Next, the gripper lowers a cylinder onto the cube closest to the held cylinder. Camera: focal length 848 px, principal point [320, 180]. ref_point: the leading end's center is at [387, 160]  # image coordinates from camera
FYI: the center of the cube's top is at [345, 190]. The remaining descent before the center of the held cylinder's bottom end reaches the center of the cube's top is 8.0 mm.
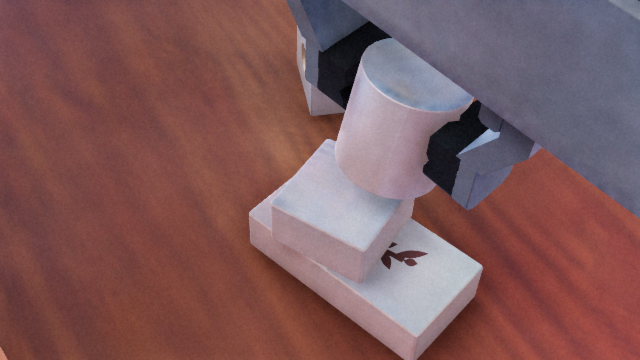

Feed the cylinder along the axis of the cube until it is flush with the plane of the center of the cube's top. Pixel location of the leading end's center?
[384, 180]
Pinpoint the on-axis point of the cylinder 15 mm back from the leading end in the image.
[402, 118]
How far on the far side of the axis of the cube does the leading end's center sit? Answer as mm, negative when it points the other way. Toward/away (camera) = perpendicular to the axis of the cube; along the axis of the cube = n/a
5.1
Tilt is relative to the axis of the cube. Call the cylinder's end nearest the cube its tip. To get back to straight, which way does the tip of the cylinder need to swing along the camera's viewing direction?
Away from the camera
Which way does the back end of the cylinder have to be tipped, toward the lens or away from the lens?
Toward the lens
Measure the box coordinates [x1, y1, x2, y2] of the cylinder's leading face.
[334, 124, 439, 200]
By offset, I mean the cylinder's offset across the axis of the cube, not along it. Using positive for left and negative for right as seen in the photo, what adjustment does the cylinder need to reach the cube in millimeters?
+10.4 mm
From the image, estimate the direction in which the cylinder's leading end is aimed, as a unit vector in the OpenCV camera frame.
[-0.21, 0.70, 0.68]
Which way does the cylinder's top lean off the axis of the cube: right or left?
Right
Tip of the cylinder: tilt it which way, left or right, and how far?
10° to the right
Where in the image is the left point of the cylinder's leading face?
[334, 148]
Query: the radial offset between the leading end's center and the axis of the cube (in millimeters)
11.6
